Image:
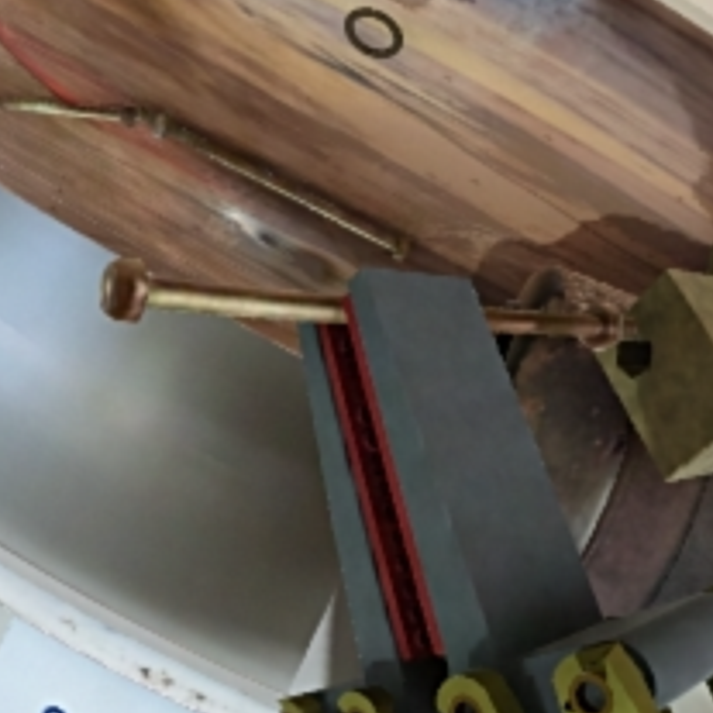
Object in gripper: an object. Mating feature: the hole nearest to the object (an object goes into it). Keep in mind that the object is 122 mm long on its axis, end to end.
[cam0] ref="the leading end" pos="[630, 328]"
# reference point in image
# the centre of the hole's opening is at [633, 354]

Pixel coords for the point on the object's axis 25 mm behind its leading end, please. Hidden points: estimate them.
[565, 324]
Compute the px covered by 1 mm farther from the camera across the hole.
3.4
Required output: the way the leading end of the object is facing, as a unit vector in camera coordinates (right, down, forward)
[0.77, 0.12, 0.63]
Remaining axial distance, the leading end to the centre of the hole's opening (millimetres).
2 mm
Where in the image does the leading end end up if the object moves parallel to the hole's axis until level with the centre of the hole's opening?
[635, 328]
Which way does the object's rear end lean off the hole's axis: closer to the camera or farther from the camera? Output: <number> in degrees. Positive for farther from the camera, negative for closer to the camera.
-5
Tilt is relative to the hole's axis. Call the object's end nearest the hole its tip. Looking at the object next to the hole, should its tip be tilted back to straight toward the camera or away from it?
Its tip should be tilted back toward the camera.
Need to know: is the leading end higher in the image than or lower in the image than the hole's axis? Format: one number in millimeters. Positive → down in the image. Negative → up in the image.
-6
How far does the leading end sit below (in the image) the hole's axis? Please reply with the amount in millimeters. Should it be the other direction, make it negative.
-6
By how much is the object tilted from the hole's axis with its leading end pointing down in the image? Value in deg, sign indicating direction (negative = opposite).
0
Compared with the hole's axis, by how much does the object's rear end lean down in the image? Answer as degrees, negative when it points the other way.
0
